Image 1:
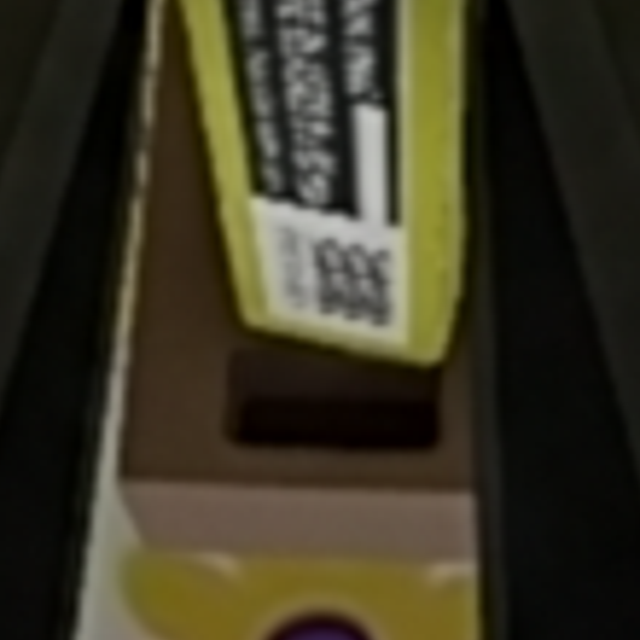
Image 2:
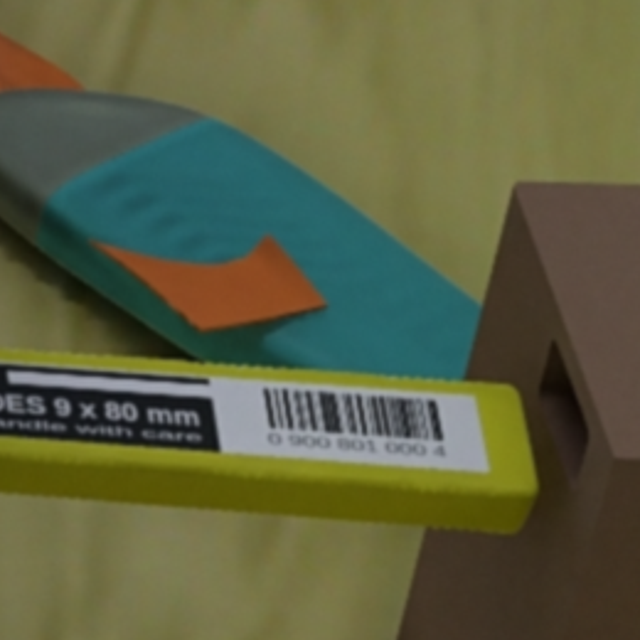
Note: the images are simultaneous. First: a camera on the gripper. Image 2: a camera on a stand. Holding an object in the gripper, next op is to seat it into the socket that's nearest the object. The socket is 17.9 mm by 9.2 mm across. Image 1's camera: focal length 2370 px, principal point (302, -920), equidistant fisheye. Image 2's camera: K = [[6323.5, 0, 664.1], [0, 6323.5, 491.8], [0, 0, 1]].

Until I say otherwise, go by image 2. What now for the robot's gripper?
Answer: Swing the object's tail end 3° toward the bottom of the picture, pivoting on its leading end. Turn it 11° anticlockwise, as seen from its tail end. Shift the object 5 mm toward the top of the picture and 6 mm toward the viewer. Then slide it straight in.
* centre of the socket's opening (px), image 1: (332, 400)
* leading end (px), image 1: (351, 304)
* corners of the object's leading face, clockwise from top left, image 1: (265, 240), (460, 282), (438, 368), (241, 324)
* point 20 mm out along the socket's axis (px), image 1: (323, 326)
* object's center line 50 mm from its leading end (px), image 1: (339, 104)
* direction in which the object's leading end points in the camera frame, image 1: [0.03, 0.71, 0.71]
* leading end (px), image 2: (521, 459)
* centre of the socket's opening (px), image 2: (563, 414)
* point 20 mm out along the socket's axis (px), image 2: (396, 412)
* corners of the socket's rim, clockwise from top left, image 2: (553, 334), (590, 434), (573, 496), (537, 396)
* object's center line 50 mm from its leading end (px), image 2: (103, 428)
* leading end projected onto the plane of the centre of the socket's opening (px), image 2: (546, 460)
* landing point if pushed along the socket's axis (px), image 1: (352, 315)
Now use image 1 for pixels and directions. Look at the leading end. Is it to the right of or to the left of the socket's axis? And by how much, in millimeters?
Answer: right, 2 mm
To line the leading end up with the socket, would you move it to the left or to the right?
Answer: left
